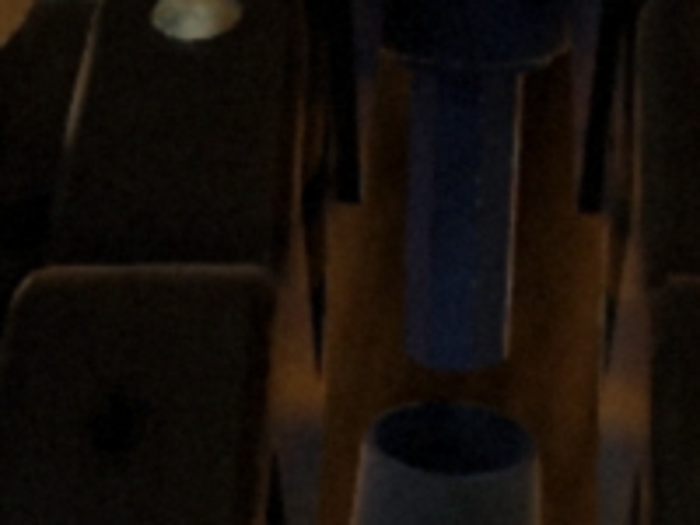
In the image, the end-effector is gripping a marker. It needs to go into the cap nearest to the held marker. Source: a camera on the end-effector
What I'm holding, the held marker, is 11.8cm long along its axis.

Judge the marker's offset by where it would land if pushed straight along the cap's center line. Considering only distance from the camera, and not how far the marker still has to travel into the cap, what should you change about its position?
Move it closer to the camera

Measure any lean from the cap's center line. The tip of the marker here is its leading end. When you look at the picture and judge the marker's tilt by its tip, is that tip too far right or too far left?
The tip is too far right.

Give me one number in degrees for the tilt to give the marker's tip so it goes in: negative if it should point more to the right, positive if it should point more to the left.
+2°

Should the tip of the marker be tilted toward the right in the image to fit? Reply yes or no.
no
